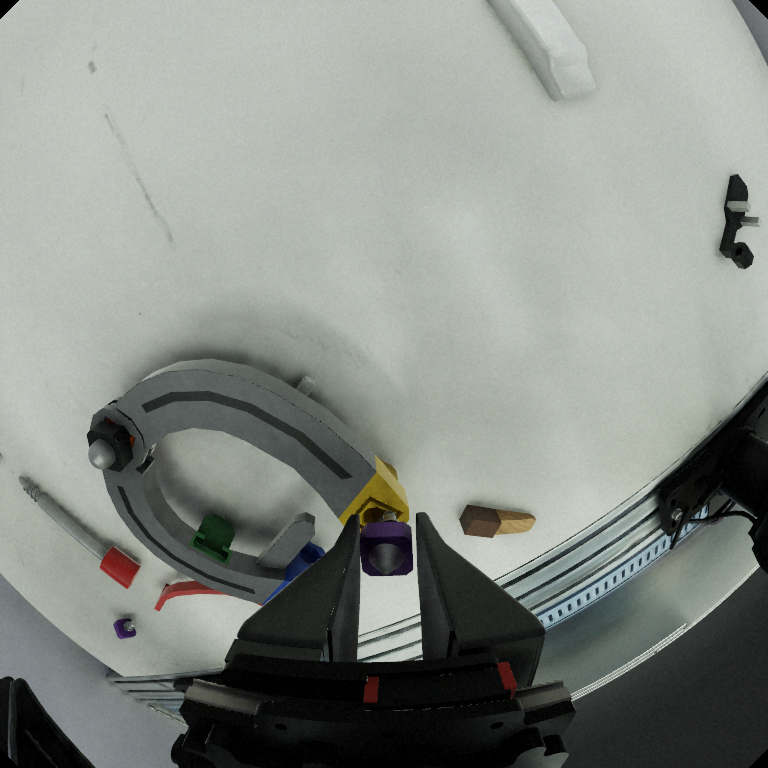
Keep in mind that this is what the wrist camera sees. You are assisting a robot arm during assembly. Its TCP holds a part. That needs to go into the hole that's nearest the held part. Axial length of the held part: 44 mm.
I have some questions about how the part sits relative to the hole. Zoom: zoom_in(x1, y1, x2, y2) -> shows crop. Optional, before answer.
zoom_in(340, 470, 440, 570)
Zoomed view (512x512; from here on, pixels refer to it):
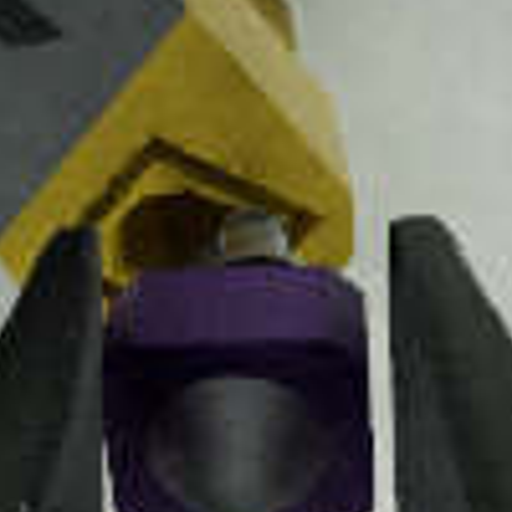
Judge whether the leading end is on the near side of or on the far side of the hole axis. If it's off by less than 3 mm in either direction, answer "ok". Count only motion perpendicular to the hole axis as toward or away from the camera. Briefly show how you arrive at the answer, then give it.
Leading end at (253, 226), hole at (178, 243)
Gap along the axis ≈ 3.2 mm
Pushed straight in, it lands at (251, 205)
Its miss has a component of 30.2 px to the near side
Scale that way ≈ 7.72 px/mm
Offset = 30.2 / 7.72 = 3.9 mm
Answer: near side
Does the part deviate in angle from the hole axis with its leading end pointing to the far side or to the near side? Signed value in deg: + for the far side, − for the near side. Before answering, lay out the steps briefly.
Leading end at (253, 226)
30 mm back along its center line: (240, 416)
If it were straight, that would be at (285, 457)
The difference has a component of 40.2 px to the near side
At about 8.08 px/mm, that's 40.2 / 8.08 = 5.0 mm
Its tail end leans asin(5.0 / 30) = 10° that way, so its leading end points to the far side
Answer: 10
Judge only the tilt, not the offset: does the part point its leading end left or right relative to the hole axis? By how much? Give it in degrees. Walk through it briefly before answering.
Leading end at (253, 226)
30 mm back along its center line: (240, 416)
If it were straight, that would be at (285, 457)
The difference has a component of 40.8 px left
At about 12.37 px/mm, that's 40.8 / 12.37 = 3.3 mm
Its tail end leans asin(3.3 / 30) = 6° that way, so its leading end points right
Answer: 6° right
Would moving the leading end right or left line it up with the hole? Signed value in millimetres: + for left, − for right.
7.3
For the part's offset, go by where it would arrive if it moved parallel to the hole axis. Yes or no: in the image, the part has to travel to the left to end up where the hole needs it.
Yes
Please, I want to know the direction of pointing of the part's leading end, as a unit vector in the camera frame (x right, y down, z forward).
[0.05, -0.19, 0.98]
